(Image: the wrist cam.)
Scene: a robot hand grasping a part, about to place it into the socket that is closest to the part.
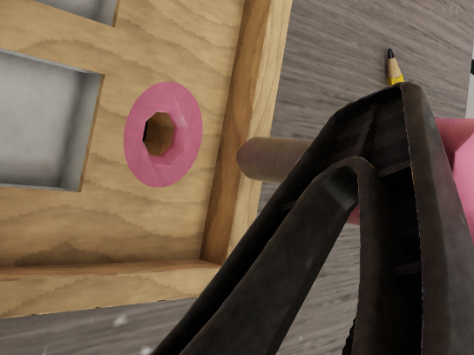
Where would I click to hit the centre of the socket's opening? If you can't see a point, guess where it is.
(165, 134)

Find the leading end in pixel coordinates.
(247, 157)

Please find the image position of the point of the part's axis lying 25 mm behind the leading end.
(324, 166)

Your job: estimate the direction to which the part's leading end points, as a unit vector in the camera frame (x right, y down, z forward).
[-0.59, 0.03, 0.81]

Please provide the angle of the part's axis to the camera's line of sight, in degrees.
29

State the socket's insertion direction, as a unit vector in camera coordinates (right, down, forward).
[-0.85, -0.06, 0.52]

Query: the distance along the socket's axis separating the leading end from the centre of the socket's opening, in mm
22.9

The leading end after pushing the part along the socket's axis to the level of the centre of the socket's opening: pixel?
(161, 144)

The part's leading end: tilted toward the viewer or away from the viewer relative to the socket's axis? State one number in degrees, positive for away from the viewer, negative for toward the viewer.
23

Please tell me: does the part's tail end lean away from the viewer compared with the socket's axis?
No

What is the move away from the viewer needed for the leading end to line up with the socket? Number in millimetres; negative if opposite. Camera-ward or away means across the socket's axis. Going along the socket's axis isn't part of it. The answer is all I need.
0.8

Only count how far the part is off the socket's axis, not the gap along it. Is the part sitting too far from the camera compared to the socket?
No

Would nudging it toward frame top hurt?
No

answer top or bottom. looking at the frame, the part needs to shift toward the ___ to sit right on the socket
top
